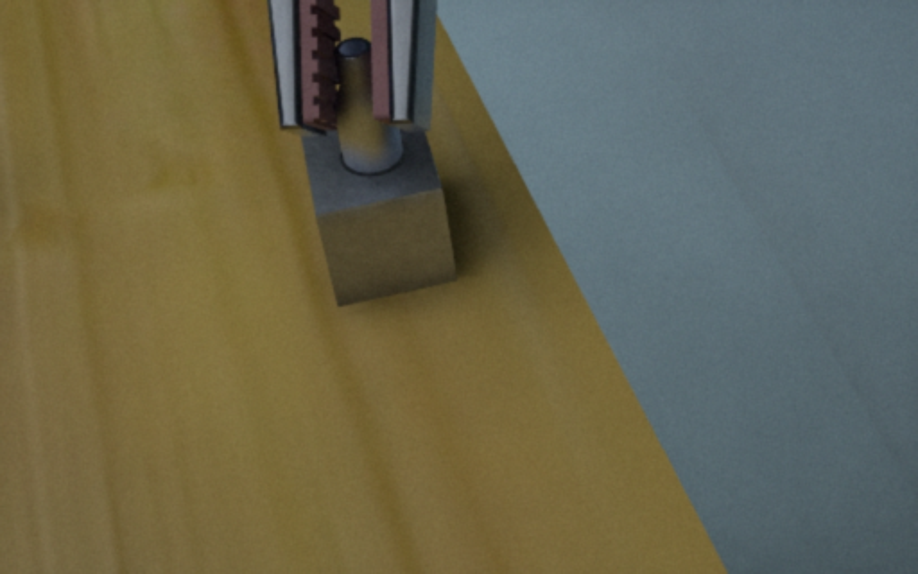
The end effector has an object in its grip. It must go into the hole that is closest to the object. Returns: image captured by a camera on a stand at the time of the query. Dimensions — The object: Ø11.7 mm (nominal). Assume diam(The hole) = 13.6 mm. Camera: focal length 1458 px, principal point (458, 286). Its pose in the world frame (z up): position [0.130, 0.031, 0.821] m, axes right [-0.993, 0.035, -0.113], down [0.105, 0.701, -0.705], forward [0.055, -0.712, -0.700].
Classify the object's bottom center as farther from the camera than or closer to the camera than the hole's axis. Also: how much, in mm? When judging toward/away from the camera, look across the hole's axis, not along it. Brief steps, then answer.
Bottom at (373, 154), hole at (374, 153)
Gap along the axis ≈ 1.1 mm
Pushed straight in, it lands at (374, 159)
Its miss has a component of 5.4 px closer to the camera
Scale that way ≈ 3.2 px/mm
Offset = 5.4 / 3.2 = 1.7 mm
Answer: 1.7 mm closer
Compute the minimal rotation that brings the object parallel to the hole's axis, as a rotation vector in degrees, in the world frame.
[-2, 0, 0]
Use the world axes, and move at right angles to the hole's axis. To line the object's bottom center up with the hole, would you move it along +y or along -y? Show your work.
Move right ≈ 0.2 mm, along [-0.99, -0.13, 0.00]
Move farther from the camera ≈ 1.7 mm, along [0.13, -0.99, 0.00]
y: 0.2 × -0.13 + 1.7 × -0.99 = -1.7 mm
Answer: -y
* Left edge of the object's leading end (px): (343, 160)
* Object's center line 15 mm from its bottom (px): (361, 92)
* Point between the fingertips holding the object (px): (357, 113)
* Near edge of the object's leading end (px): (376, 173)
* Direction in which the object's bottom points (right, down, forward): [0.11, 0.73, 0.68]
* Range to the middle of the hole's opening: 28.9 cm
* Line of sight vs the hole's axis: 51°
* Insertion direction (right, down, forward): [0.11, 0.71, 0.70]
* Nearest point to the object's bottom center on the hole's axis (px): (373, 149)
